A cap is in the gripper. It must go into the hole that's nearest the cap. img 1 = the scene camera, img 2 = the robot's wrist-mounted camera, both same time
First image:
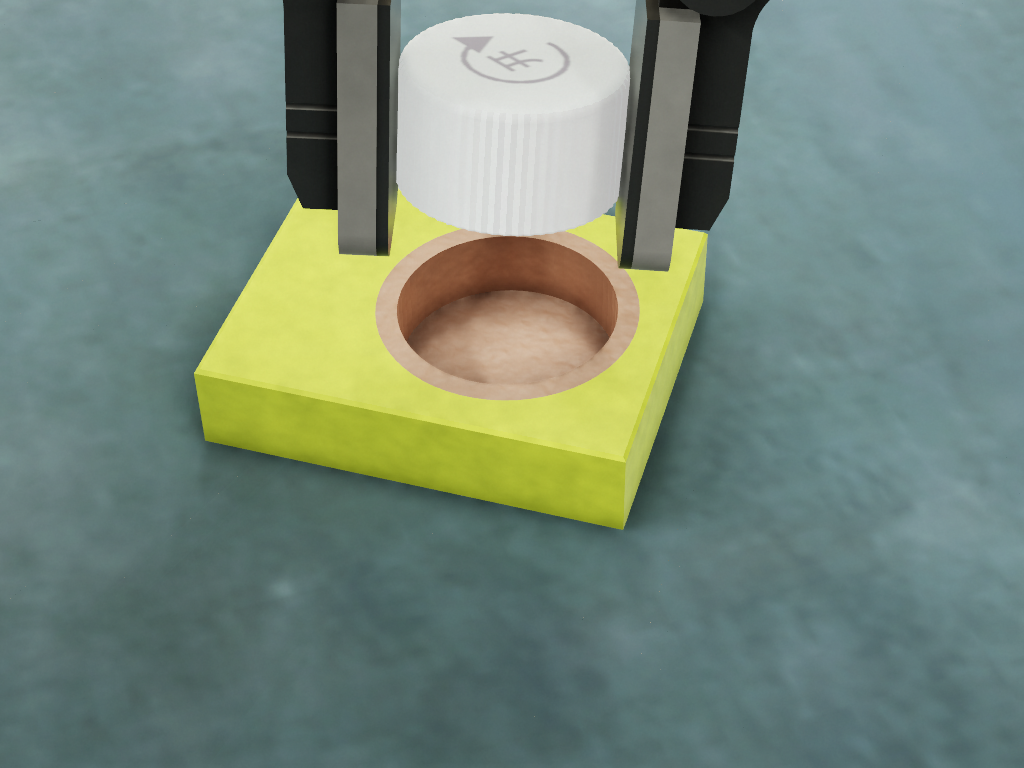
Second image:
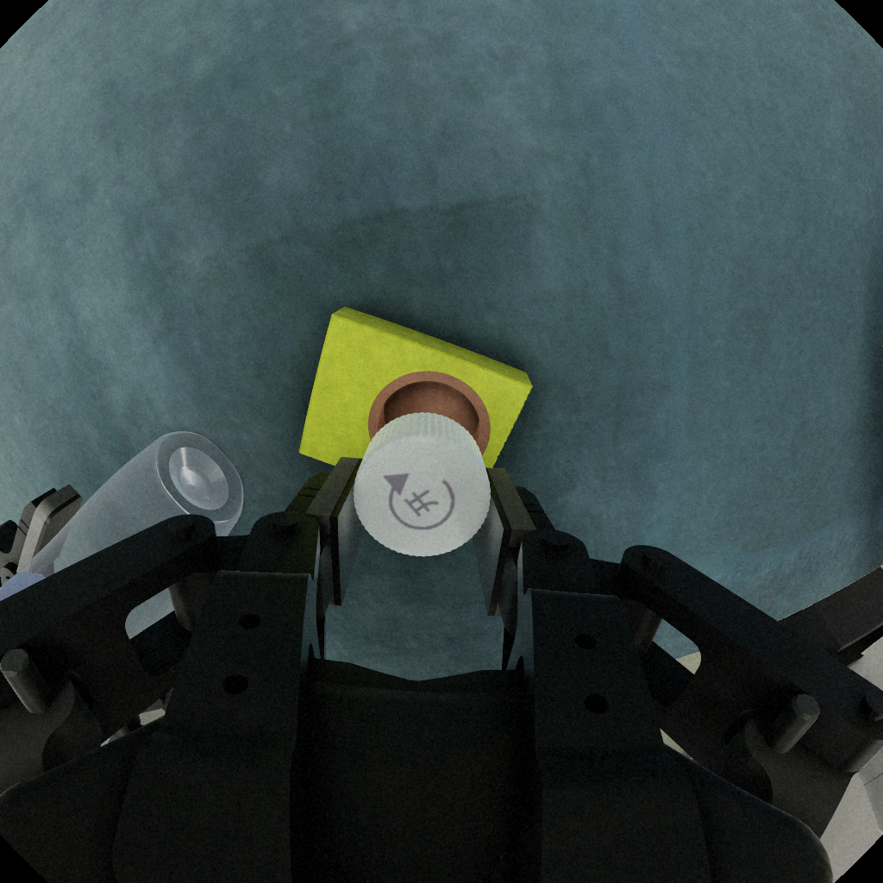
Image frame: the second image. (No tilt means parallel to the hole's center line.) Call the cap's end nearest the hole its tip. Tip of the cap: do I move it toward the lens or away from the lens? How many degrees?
Toward the lens, 10°
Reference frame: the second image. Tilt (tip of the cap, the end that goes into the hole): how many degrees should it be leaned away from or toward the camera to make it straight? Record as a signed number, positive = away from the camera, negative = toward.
-10°
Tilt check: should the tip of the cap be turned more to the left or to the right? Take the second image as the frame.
right
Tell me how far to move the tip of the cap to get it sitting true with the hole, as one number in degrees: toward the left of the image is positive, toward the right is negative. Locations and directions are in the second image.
-3°
